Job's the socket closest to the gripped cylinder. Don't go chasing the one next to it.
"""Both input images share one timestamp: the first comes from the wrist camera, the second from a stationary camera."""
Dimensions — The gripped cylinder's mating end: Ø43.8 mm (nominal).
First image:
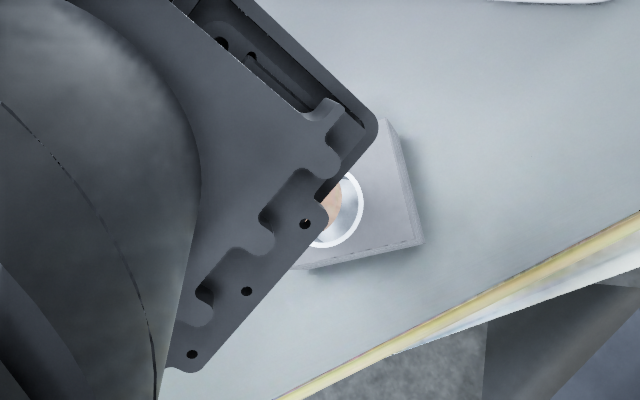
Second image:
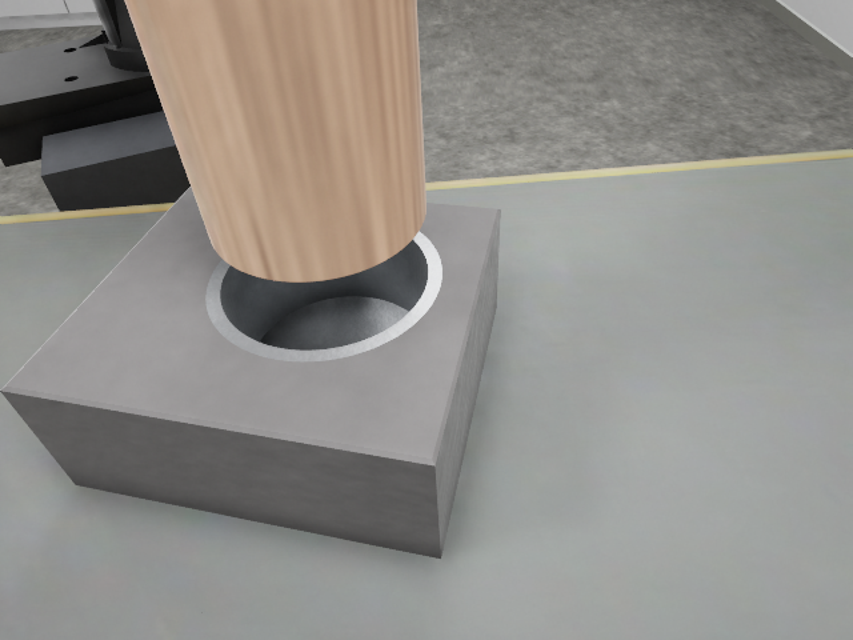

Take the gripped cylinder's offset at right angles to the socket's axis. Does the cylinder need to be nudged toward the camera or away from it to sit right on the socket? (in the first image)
Toward it
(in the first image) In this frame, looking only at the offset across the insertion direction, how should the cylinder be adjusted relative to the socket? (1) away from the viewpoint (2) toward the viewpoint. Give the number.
2
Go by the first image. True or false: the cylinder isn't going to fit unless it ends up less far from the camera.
True
